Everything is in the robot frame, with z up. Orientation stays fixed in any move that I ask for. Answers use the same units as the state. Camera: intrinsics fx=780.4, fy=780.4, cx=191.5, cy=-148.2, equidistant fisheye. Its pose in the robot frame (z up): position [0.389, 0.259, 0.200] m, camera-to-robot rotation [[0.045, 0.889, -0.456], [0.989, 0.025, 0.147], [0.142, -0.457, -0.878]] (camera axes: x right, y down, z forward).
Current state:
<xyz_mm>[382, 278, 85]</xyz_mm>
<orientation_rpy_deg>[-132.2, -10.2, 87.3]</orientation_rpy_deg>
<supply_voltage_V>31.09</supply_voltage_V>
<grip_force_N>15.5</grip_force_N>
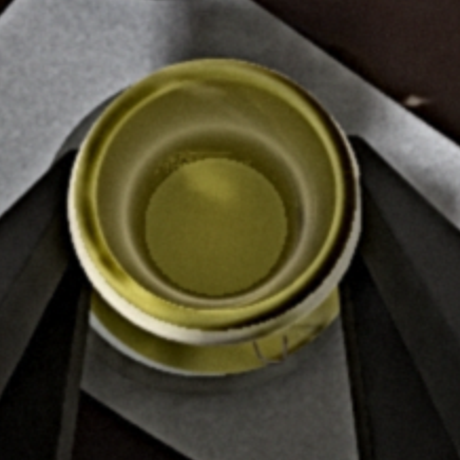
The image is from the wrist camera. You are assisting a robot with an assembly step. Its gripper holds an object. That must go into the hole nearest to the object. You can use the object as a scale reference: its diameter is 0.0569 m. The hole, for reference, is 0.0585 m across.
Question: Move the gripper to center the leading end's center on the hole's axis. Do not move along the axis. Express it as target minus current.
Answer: [1, -1, 0]
